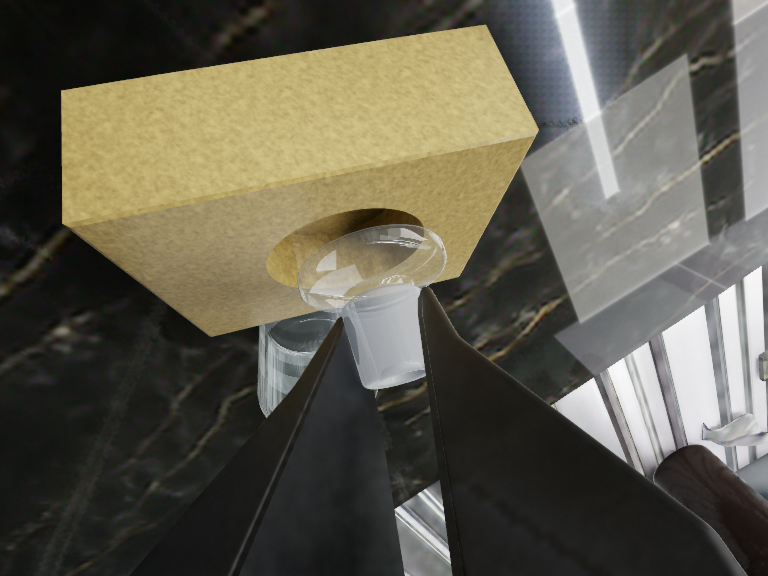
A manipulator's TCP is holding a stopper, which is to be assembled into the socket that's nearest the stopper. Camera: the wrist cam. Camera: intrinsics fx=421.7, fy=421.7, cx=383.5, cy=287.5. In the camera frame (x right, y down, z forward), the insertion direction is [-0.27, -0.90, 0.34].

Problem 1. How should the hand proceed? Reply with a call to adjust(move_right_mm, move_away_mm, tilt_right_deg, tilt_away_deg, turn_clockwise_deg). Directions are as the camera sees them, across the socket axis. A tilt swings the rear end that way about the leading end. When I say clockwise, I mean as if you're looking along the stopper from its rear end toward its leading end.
adjust(-4.8, -3.8, 0, 1, 0)
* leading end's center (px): (370, 262)
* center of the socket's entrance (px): (348, 254)
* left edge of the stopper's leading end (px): (298, 282)
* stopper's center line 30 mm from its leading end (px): (402, 375)
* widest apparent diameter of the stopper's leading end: 149 px
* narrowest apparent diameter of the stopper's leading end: 64 px
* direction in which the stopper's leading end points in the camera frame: [-0.26, -0.89, 0.36]
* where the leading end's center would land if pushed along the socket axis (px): (368, 255)
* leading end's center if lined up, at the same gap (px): (350, 261)
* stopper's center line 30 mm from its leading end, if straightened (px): (402, 376)
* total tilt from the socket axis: 1°
